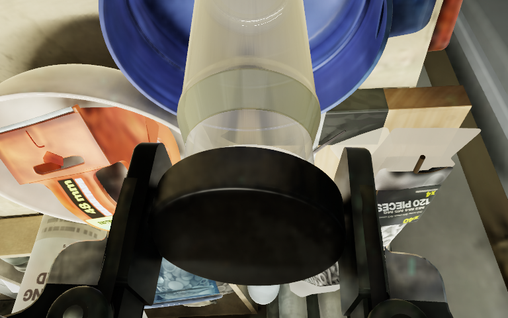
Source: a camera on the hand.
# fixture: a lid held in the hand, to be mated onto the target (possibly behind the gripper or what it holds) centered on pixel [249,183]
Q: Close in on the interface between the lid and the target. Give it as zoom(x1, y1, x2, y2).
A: zoom(140, 30, 400, 290)
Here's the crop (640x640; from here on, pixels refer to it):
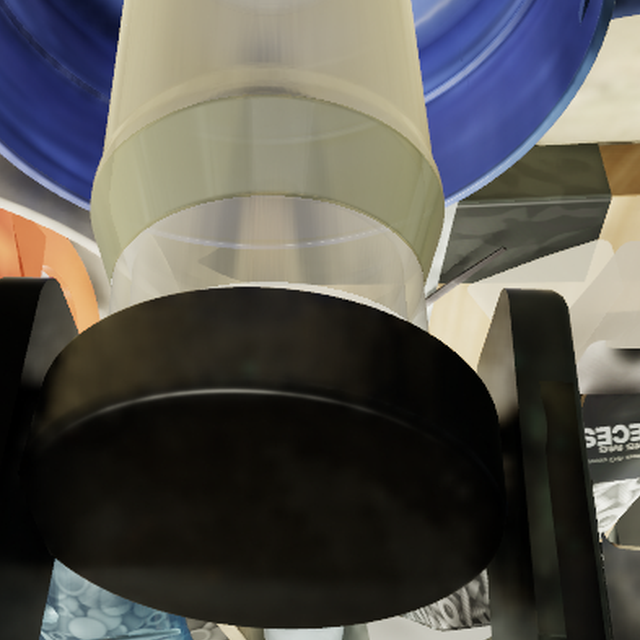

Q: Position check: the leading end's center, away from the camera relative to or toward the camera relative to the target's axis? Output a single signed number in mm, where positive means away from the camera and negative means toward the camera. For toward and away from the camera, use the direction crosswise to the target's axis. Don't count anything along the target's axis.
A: -6.8

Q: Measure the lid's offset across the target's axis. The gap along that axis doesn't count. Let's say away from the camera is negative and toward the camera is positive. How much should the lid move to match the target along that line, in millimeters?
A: -6.8 mm

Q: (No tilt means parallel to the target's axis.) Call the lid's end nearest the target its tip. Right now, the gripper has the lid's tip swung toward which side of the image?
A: Right

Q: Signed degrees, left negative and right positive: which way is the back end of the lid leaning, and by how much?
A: -4°

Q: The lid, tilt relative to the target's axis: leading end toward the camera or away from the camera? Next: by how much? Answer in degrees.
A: 7 deg away

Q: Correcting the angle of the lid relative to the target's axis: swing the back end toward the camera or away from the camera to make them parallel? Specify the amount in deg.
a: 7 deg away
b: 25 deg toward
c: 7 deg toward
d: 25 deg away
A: a
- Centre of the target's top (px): [268, 378]
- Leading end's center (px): [267, 439]
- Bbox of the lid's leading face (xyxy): [39, 284, 497, 547]
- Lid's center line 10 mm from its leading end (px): [260, 520]
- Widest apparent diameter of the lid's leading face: 460 px
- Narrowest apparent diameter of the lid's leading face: 260 px
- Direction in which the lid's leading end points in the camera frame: [0.06, -0.75, 0.66]
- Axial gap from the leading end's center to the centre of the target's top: 11.8 mm
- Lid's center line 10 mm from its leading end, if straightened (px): [267, 526]
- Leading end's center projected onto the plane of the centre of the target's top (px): [267, 348]
